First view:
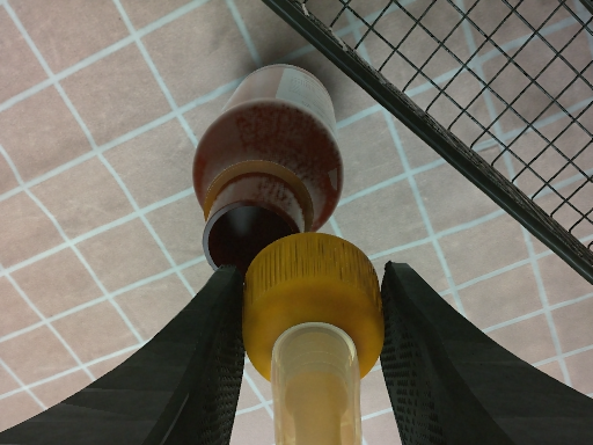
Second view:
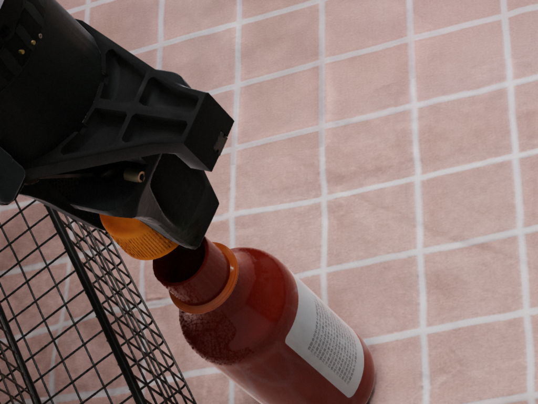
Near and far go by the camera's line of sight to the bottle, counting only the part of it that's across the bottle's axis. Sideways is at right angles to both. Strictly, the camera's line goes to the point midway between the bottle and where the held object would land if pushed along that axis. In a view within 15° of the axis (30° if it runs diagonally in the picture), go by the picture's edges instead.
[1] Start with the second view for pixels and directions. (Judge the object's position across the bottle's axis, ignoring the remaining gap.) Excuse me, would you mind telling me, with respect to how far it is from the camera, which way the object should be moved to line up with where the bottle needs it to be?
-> Nearer the camera
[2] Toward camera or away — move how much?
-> 16.8 mm toward the camera.
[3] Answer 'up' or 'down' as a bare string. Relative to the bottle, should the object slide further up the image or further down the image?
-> down
